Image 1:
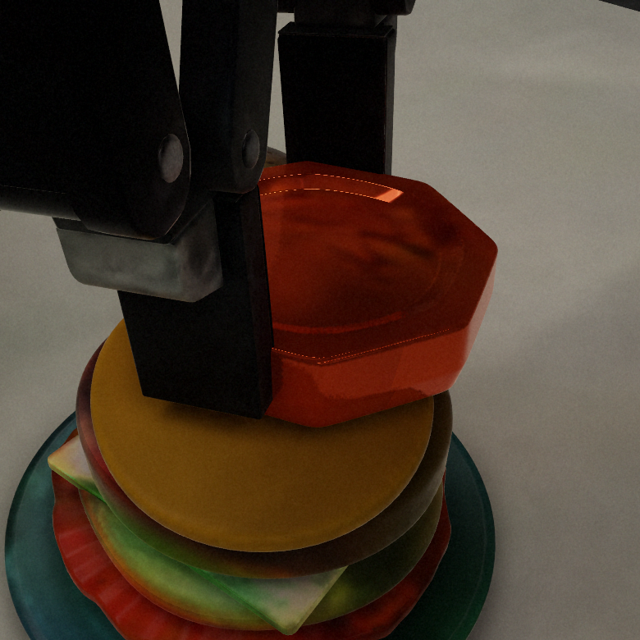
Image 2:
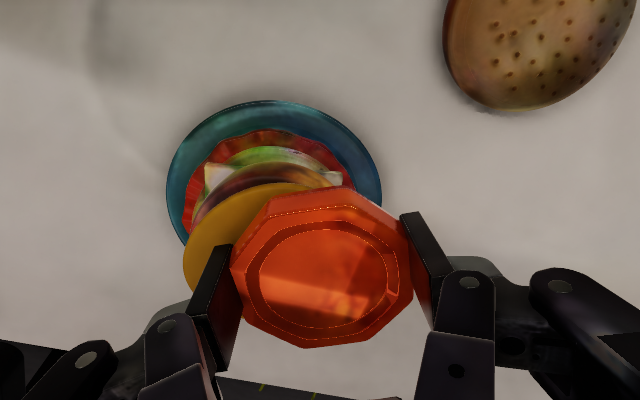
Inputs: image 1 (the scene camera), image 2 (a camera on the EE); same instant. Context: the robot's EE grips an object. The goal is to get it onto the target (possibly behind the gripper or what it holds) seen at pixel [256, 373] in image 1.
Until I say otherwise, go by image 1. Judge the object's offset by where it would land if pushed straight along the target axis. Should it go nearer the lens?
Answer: Yes
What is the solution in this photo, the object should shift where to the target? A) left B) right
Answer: A
